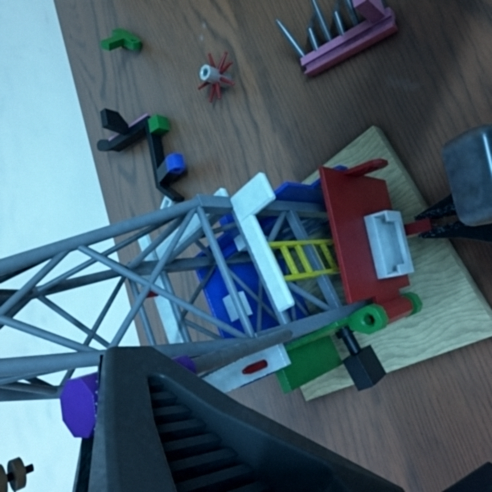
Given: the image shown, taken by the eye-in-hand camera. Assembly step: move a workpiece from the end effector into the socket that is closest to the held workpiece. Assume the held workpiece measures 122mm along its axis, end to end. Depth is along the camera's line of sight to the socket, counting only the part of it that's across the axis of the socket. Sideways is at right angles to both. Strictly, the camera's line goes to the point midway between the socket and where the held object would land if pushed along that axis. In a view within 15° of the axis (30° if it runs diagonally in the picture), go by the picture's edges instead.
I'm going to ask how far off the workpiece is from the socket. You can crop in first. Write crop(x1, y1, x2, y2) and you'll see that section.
crop(220, 250, 380, 410)
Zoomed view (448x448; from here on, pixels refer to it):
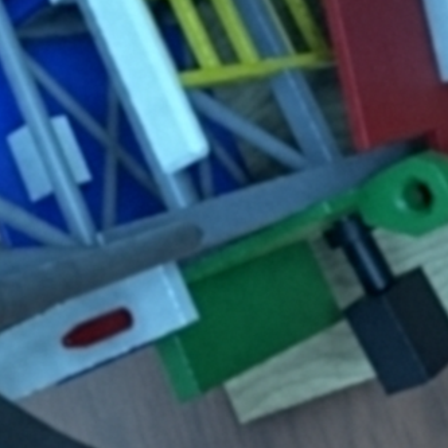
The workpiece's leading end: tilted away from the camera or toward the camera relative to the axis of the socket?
away
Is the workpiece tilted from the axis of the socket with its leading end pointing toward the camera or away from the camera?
away
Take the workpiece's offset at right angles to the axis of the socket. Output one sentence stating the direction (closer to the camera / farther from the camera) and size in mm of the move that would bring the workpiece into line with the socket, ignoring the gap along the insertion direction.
Move it 9 mm closer to the camera.
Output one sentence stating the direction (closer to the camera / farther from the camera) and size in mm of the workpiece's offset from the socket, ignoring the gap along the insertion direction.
The workpiece is 9 mm farther from the camera.
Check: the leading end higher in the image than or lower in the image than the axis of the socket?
higher
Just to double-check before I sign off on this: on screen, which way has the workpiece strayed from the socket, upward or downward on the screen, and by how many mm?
Upward, 8 mm
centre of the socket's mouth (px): [414, 197]
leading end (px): [198, 233]
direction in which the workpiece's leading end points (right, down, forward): [0.55, 0.02, 0.83]
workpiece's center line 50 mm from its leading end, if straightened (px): [5, 298]
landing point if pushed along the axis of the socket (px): [364, 177]
